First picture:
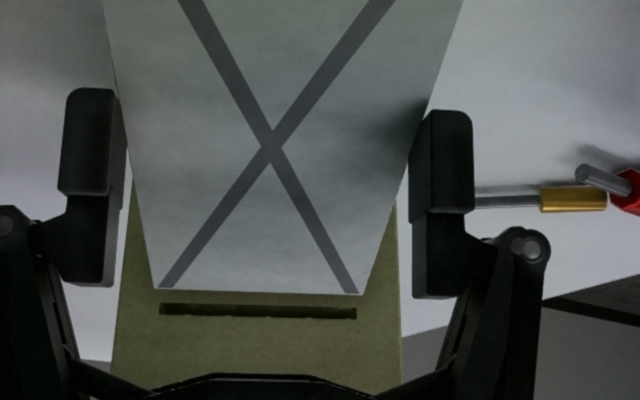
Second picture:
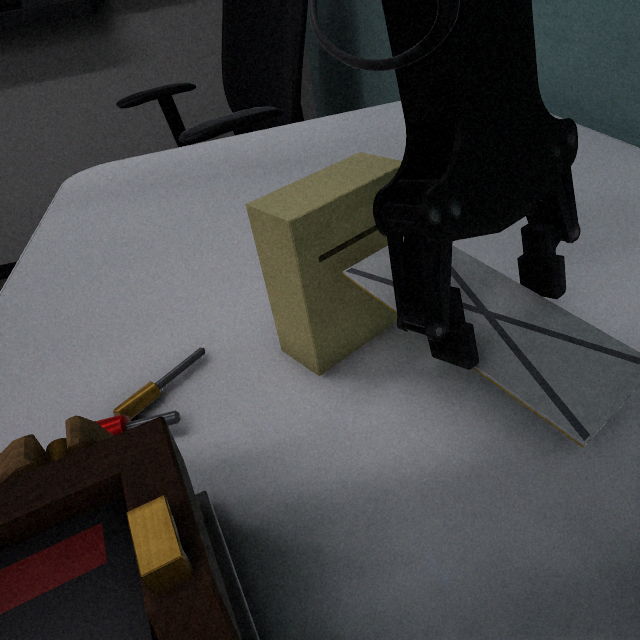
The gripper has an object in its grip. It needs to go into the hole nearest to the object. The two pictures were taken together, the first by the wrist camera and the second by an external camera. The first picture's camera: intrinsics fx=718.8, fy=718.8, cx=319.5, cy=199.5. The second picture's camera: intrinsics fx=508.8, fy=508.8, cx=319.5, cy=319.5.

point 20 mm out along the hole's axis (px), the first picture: (259, 292)
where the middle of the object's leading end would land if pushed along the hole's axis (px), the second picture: (359, 240)
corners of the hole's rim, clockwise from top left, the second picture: (318, 256), (395, 213), (395, 219), (319, 263)
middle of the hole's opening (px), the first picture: (259, 311)
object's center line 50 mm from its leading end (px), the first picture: (268, 180)
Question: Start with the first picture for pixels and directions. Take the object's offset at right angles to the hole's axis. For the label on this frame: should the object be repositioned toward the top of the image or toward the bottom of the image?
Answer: Bottom
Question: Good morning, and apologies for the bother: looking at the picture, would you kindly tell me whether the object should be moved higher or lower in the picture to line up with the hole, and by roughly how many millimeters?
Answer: Lower, by 2.0 mm
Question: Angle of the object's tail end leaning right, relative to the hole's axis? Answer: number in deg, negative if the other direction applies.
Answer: +1
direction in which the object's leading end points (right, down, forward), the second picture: [-0.65, -0.53, 0.54]
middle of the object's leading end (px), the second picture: (383, 249)
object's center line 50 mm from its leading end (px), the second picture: (461, 299)
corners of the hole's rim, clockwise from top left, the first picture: (159, 302), (356, 307), (356, 319), (158, 314)
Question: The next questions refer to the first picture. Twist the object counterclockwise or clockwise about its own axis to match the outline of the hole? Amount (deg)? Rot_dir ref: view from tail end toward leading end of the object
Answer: 0°
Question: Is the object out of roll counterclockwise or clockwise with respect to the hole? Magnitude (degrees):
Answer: 0°
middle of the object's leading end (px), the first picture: (259, 288)
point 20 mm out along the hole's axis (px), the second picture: (386, 247)
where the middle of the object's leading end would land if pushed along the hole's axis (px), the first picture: (259, 304)
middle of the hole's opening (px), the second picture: (359, 237)
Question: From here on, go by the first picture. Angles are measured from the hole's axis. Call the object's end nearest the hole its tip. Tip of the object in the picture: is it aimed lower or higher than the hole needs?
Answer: lower
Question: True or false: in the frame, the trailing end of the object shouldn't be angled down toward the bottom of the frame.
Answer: False
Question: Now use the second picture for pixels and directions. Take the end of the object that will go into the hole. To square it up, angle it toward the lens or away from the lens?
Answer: Away from the lens
